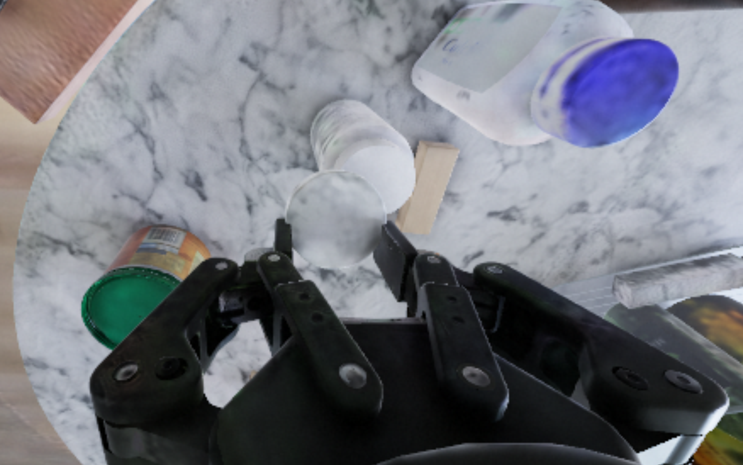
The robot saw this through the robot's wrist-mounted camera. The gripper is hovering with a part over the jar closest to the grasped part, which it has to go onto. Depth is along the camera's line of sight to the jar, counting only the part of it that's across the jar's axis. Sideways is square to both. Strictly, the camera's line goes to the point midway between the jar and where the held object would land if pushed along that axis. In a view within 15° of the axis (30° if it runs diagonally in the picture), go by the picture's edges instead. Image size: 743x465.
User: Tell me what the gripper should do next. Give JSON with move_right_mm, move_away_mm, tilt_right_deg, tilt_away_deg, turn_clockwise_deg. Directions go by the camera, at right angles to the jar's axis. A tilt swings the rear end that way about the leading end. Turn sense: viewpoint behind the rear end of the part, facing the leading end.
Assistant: {"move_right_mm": 26.7, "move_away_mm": 0.4, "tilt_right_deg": -9, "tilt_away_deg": 16, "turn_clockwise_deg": 0}
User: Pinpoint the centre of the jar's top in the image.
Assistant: (375, 182)
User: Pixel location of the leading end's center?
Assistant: (331, 215)
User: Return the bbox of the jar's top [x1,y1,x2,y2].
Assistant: [335, 144, 415, 217]
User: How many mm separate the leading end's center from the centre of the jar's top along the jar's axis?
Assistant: 13.8 mm
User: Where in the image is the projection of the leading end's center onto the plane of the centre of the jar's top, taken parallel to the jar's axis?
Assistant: (327, 203)
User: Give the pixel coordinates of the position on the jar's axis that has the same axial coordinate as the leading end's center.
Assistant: (383, 194)
